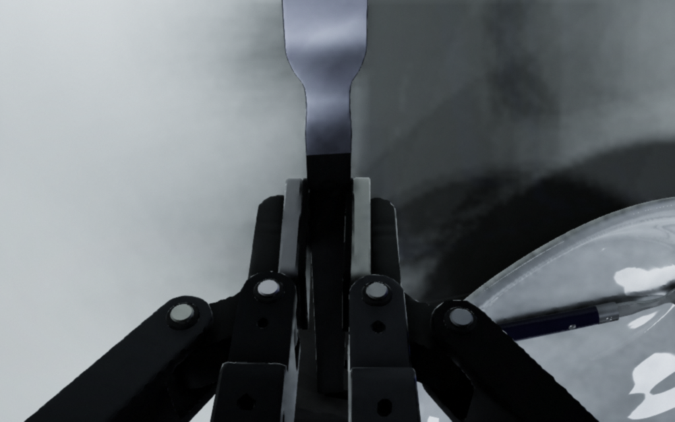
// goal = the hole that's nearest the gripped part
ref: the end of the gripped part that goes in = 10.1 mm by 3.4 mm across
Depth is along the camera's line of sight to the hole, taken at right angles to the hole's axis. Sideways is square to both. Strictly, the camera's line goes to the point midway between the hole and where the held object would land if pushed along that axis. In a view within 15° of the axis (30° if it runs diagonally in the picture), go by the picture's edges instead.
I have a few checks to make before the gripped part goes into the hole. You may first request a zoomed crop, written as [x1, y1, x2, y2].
[280, 322, 380, 422]
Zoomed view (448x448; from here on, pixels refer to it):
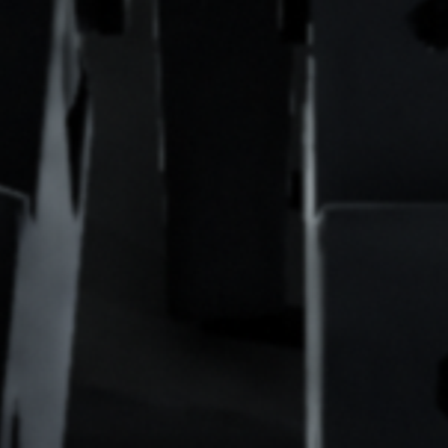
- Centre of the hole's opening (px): (262, 321)
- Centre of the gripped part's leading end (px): (226, 312)
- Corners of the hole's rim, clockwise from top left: (202, 289), (323, 311), (322, 353), (200, 331)
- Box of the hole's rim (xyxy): [200, 289, 323, 353]
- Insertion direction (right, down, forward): [-0.26, 0.73, 0.64]
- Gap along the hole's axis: 1.6 mm
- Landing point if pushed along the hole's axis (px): (221, 322)
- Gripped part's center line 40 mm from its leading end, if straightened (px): (360, 32)
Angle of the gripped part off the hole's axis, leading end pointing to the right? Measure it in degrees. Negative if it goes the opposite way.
14
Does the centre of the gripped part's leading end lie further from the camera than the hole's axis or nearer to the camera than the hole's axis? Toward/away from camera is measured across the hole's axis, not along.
Nearer
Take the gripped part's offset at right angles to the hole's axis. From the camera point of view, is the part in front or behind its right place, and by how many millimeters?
In front, 2.0 mm
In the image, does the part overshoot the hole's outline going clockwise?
No.
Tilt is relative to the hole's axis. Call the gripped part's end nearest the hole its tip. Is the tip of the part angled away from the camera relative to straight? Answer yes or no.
yes
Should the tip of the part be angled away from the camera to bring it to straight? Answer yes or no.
no
